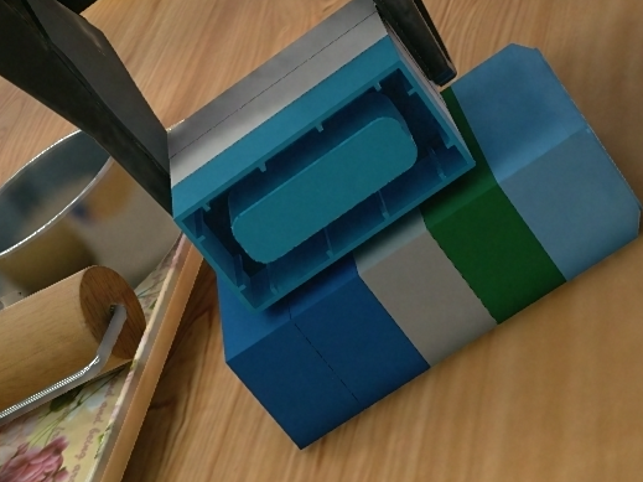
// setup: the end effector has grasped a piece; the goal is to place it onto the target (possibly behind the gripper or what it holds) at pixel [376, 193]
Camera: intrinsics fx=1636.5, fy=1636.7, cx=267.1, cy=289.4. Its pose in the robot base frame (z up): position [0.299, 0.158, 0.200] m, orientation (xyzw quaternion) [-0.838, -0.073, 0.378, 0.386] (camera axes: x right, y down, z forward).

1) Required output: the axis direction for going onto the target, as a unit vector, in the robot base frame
[0.00, 0.00, -1.00]
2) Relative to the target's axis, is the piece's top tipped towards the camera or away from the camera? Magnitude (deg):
away, 1.3°
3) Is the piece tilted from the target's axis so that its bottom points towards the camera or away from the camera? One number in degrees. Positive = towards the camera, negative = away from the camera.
1.3
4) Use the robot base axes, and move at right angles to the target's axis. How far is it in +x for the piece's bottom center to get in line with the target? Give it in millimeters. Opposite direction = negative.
7
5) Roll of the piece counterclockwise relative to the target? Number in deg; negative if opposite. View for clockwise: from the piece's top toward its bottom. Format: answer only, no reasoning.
1.2
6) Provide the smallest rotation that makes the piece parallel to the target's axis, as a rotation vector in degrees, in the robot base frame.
[1, 1, 0]
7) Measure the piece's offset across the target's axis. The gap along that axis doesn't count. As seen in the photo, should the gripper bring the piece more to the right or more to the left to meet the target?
It should bring it more to the right.
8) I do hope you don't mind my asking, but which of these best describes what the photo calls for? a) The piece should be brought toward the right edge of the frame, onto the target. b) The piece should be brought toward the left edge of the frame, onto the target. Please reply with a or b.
a
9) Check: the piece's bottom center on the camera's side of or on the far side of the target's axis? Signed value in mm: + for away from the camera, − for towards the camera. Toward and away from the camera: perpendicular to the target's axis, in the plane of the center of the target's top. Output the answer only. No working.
4
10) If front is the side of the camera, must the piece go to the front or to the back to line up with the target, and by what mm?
To the front, 4 mm.
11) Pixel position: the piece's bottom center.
[348, 193]
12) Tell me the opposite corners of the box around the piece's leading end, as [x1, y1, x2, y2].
[237, 81, 477, 317]
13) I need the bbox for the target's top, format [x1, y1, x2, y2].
[212, 38, 576, 363]
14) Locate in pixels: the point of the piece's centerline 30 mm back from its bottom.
[278, 103]
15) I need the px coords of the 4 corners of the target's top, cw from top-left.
[212, 244], [516, 38], [576, 132], [224, 363]
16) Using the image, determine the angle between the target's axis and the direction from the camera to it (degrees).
65.7°
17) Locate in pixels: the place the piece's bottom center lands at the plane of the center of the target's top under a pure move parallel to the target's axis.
[354, 201]
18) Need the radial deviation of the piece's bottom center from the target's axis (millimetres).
7 mm
